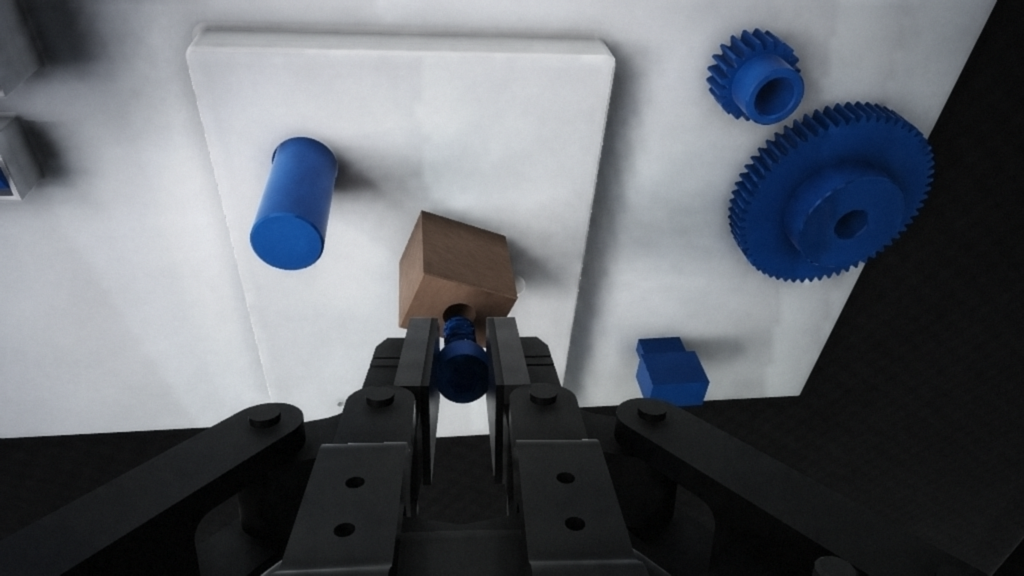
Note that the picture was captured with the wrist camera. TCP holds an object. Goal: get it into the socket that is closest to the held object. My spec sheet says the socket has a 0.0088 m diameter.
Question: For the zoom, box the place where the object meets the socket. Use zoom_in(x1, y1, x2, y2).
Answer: zoom_in(350, 300, 530, 480)
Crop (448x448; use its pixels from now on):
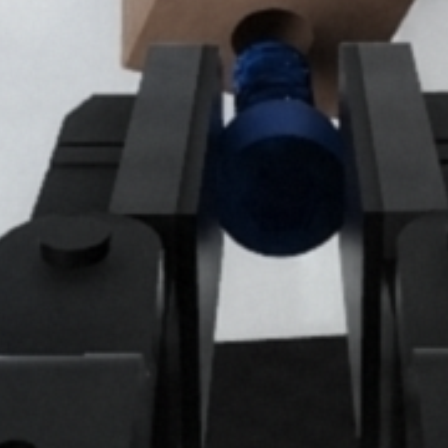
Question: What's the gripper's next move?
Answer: Tilt the object's back end 19° to the far side, pivoting on its leading end. Shift the object 1.6 mm to the near side. Then slide it straight in.
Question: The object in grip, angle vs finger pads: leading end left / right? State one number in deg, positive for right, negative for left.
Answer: -3
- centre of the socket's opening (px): (271, 39)
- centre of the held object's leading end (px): (271, 74)
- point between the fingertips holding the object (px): (282, 166)
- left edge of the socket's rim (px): (230, 43)
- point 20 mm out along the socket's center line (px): (283, 173)
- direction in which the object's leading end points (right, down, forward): [-0.11, -0.34, 0.93]
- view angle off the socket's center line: 42°
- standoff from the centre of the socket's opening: 3.8 mm
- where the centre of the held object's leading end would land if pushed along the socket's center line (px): (269, 51)
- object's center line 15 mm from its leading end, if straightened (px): (280, 176)
